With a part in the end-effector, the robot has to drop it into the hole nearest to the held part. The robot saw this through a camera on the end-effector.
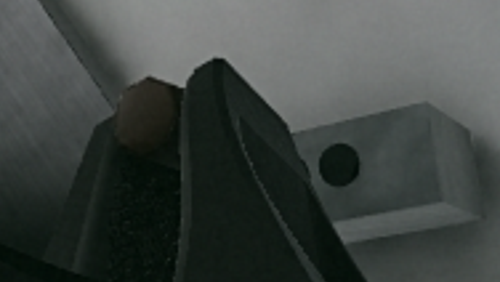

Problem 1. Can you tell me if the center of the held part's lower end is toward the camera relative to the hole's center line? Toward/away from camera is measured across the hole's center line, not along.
No
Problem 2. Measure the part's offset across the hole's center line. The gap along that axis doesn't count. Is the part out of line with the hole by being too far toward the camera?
No
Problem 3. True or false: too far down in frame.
True
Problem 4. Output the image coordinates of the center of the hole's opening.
(339, 165)
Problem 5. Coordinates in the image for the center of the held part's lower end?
(306, 176)
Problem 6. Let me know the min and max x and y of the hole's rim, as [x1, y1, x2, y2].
[318, 143, 360, 187]
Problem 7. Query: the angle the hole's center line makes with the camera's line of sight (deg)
24 degrees
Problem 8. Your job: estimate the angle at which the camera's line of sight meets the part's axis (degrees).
26 degrees
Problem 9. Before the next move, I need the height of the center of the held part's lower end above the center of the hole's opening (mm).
7.8 mm
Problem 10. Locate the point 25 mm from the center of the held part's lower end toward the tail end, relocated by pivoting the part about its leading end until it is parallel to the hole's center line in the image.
(249, 157)
